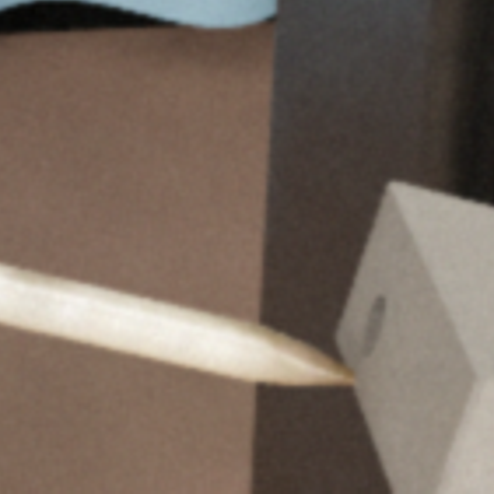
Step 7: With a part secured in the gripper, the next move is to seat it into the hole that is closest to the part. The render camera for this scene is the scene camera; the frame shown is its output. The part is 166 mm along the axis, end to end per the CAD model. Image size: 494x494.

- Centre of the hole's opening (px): x=374, y=326
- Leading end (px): x=353, y=376
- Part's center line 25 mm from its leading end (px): x=77, y=311
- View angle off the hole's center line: 75.6 degrees
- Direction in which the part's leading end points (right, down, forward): [0.93, 0.27, 0.26]
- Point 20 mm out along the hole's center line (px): x=156, y=271
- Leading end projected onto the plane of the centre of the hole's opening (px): x=362, y=378

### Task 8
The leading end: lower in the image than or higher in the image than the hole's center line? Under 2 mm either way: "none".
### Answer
Lower

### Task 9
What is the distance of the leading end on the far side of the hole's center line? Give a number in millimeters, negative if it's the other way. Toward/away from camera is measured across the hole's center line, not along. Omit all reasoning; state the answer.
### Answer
-0.6

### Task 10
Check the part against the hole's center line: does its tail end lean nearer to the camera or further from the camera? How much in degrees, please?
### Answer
Further, 0.5 degrees
